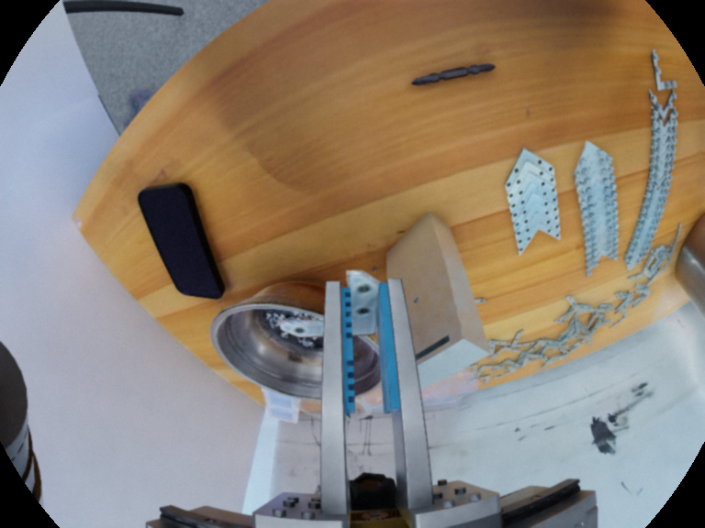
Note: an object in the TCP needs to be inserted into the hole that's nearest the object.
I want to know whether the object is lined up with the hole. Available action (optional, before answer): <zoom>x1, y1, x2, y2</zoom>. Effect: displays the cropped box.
<zoom>240, 210, 460, 430</zoom>
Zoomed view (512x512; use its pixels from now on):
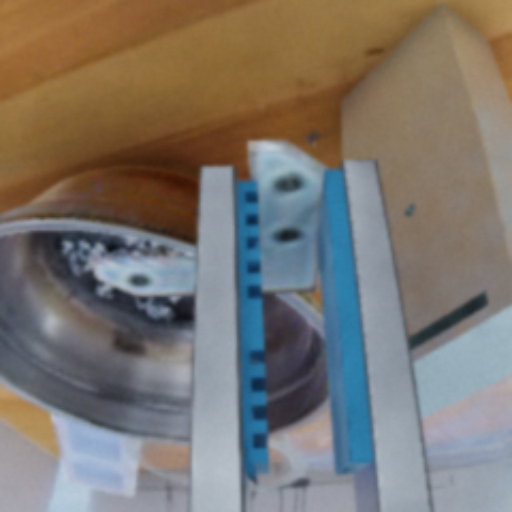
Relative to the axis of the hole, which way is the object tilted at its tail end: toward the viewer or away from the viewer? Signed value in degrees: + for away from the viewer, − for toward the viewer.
-13
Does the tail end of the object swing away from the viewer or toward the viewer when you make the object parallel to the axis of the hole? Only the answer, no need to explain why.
Away
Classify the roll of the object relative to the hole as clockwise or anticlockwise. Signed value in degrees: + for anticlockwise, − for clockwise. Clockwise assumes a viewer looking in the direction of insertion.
-1
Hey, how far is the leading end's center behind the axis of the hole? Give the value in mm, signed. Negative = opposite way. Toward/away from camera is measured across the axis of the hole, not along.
-2
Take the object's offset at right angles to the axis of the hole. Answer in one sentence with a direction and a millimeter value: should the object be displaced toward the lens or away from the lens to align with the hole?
It should be displaced 2 mm away from the lens.
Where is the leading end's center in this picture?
(317,288)
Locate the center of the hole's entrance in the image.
(422,336)
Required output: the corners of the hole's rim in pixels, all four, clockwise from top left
(365,362), (486,290), (488,304), (365,375)
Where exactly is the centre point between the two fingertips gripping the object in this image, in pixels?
(287,201)
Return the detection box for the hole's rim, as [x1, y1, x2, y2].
[365, 290, 488, 375]
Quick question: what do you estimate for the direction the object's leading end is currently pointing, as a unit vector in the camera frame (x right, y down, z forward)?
[0.72, 0.47, 0.52]
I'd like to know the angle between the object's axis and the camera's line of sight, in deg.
47°
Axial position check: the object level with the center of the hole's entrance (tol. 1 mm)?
No
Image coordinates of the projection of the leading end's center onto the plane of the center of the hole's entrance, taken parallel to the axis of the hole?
(426,340)
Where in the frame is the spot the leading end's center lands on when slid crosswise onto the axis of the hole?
(313,284)
